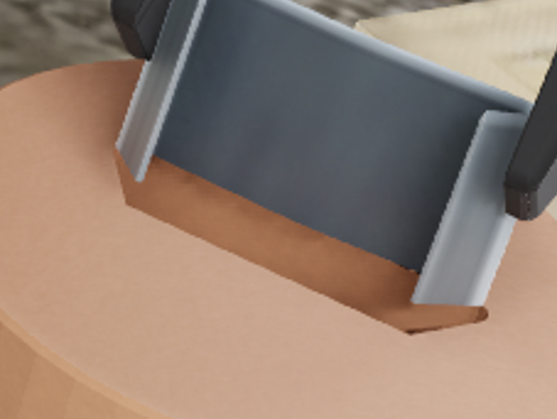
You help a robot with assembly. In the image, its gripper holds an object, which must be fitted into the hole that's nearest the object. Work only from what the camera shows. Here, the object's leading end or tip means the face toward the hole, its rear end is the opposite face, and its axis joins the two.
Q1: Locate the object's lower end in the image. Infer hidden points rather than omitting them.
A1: (289, 230)
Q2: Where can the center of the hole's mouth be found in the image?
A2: (287, 246)
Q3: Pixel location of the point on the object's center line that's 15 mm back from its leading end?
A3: (333, 111)
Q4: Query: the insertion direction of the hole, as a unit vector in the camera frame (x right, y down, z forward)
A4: [-0.32, 0.84, 0.44]
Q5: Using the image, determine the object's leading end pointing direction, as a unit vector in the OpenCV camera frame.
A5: [-0.35, 0.90, 0.25]
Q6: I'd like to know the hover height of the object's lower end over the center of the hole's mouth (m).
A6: 0.003
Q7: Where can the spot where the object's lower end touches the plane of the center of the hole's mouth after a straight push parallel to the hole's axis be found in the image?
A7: (282, 252)
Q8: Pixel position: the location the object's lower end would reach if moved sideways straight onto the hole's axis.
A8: (295, 223)
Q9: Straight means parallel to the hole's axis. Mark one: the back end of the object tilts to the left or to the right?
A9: right
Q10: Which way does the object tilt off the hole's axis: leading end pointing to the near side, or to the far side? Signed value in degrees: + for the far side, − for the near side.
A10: -12
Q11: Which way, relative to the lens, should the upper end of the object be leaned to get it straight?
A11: Toward the lens
